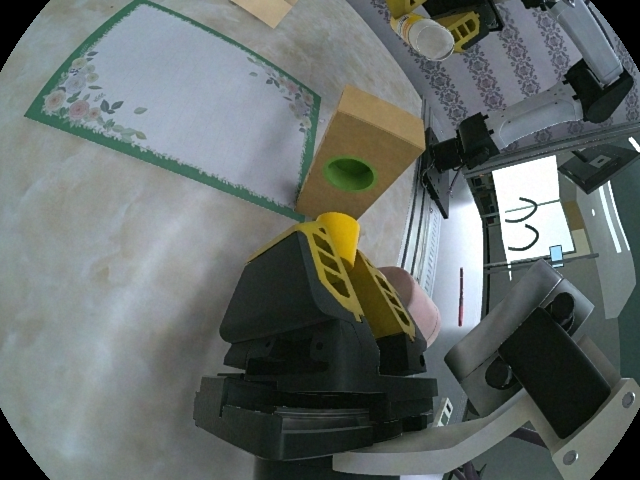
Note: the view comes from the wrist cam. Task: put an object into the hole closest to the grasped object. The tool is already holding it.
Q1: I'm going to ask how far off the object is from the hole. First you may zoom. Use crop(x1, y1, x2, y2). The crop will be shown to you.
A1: crop(270, 120, 410, 260)
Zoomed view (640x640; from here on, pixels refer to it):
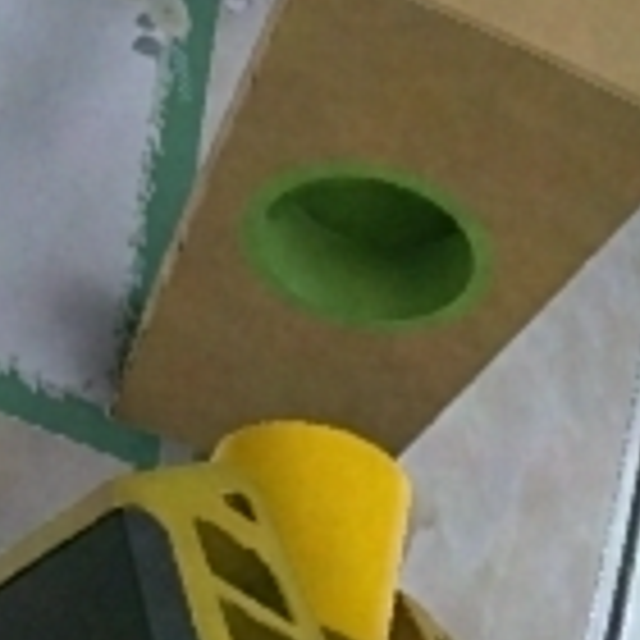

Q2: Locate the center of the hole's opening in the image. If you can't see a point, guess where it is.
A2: [365, 253]

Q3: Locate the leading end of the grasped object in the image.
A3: [310, 481]

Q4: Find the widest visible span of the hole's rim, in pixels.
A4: 218 px

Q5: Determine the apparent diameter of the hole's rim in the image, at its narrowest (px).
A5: 139 px

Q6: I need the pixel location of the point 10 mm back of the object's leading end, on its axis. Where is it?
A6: [296, 550]

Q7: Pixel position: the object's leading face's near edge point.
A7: [322, 424]

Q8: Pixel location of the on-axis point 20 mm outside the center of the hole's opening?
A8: [341, 368]

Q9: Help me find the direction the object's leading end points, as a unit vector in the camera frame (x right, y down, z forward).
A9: [0.21, -0.86, 0.47]

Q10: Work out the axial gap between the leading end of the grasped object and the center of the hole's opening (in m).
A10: 0.0357 m

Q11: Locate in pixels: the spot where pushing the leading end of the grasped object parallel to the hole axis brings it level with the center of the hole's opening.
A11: [358, 264]

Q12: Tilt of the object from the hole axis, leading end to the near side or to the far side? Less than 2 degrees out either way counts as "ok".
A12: Far side

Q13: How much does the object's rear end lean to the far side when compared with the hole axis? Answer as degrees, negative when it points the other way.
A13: -4

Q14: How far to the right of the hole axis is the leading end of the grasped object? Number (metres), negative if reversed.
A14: -0.0007

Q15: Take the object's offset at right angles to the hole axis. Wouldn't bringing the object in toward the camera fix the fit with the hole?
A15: Yes

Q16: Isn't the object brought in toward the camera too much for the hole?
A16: No

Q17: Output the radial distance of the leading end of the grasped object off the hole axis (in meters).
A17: 0.0028 m
